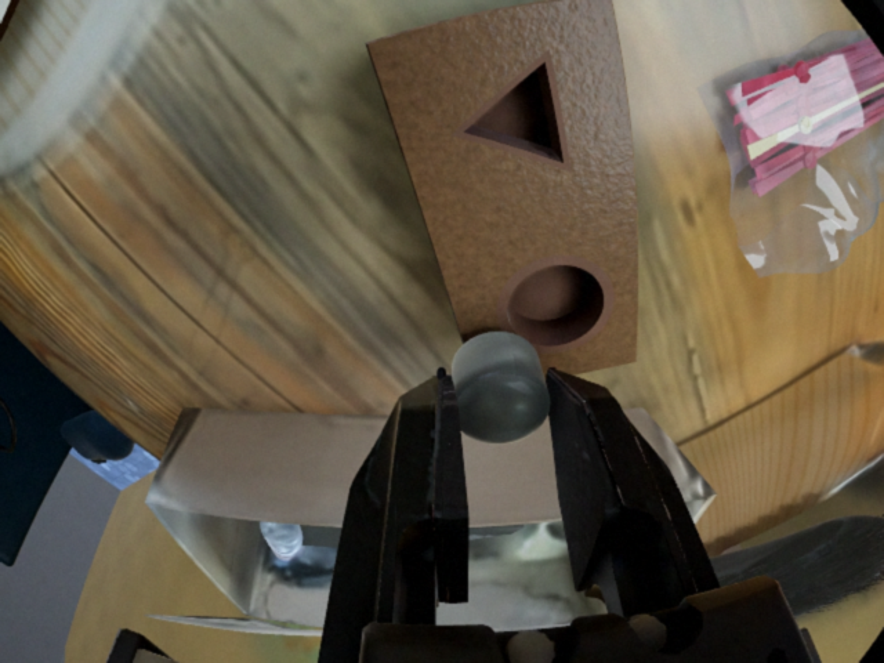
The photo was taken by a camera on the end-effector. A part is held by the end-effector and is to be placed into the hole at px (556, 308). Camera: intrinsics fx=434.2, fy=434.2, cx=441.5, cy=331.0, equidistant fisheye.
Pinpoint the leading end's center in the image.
[495, 367]

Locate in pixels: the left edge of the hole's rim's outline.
[508, 318]

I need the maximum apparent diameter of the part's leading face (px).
88 px

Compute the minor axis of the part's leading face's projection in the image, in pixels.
70 px

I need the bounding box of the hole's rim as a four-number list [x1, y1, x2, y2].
[507, 265, 604, 346]

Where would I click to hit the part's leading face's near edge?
[485, 331]

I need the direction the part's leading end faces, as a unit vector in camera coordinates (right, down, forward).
[0.02, -0.53, 0.85]

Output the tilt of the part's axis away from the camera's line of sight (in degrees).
37°

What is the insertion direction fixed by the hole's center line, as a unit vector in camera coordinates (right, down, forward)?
[0.01, -0.63, 0.78]

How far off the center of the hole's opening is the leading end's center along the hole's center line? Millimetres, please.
4 mm

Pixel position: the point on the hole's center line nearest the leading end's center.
[559, 317]

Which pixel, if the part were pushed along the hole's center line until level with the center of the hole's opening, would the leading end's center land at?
[494, 357]

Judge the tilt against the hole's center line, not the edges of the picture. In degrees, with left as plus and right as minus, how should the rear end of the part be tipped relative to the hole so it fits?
+2°

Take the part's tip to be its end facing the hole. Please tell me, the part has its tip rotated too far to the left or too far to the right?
Too far to the left.

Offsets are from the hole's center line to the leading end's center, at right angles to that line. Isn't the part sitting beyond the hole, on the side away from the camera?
Yes

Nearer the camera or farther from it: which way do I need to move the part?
Nearer the camera.

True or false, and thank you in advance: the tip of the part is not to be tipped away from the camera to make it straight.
True

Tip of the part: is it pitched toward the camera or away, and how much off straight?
Away, 7°

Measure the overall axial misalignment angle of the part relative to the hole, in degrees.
7°
